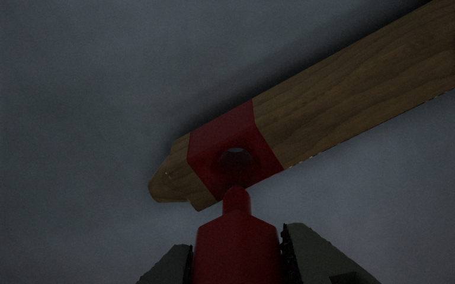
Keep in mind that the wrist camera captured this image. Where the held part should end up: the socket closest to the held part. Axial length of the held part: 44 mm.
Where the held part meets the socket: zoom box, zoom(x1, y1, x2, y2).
zoom(140, 114, 310, 284)
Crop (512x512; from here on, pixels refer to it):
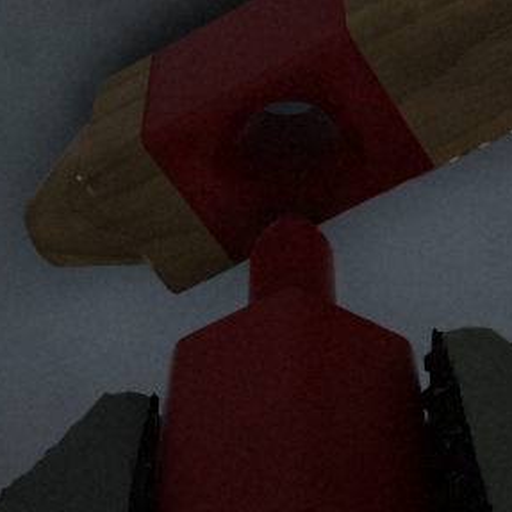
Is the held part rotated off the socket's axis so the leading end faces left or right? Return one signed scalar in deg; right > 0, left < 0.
1
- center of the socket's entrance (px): (290, 157)
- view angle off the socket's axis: 33°
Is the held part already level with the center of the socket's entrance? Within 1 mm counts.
yes
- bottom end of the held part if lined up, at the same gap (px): (290, 160)
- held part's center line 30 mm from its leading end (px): (293, 470)
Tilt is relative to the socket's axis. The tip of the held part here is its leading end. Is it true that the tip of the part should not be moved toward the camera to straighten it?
No
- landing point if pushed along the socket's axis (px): (291, 222)
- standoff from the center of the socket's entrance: 0.5 mm
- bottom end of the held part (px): (291, 226)
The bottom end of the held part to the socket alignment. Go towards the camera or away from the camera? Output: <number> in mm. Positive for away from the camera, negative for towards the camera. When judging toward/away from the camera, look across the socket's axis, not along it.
-6.8
